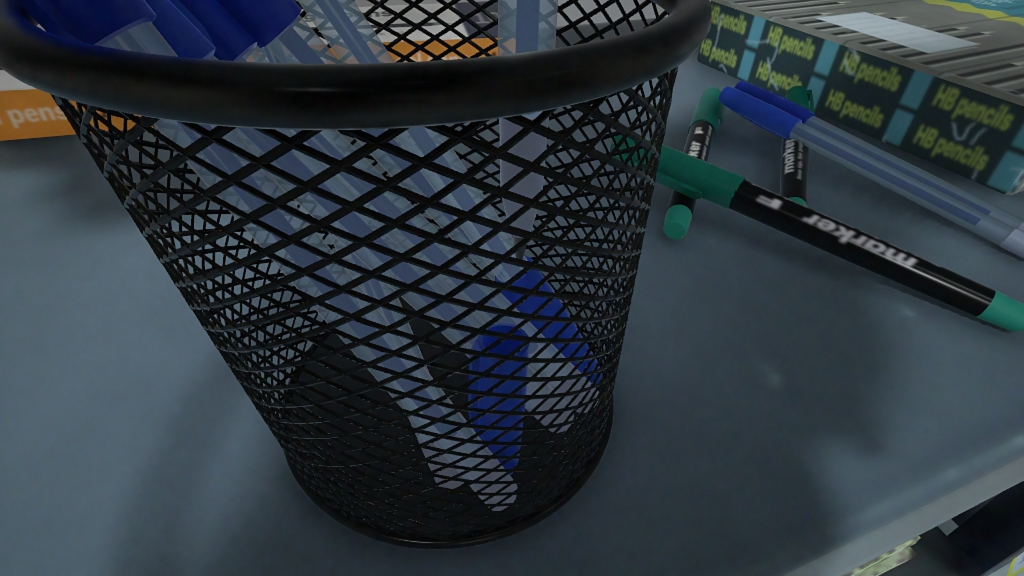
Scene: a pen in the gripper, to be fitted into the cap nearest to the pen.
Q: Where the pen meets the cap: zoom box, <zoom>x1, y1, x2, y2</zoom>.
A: <zoom>390, 90, 710, 410</zoom>
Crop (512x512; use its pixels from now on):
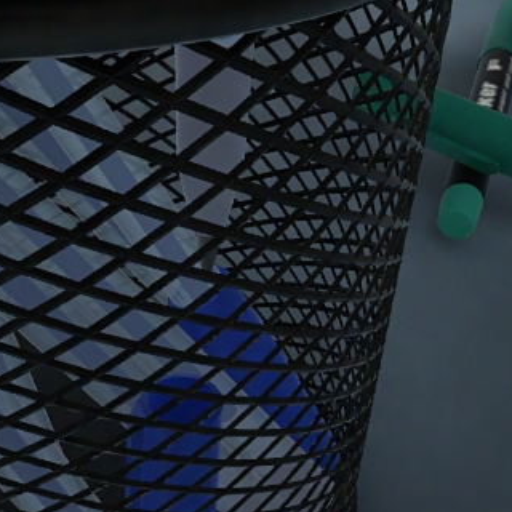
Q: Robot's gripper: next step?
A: Tilt the pen's back end 6° nearer to the camera, pivoting on its leading end. Move the pen 2.2 mm to the left and 2.3 mm nearer to the camera. Then guide it straight in.
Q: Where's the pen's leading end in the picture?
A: [206, 281]
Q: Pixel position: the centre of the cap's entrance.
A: [181, 399]
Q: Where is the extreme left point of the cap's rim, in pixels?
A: [147, 398]
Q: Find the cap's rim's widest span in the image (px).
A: 67
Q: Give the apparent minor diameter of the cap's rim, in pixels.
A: 47
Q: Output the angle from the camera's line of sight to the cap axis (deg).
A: 45
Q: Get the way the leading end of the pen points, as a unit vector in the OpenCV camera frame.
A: [-0.02, 0.84, 0.55]
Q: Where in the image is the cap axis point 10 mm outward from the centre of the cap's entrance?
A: [183, 331]
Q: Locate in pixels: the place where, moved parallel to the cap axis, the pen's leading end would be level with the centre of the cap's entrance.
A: [201, 386]
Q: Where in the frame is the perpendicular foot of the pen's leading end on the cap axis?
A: [184, 294]
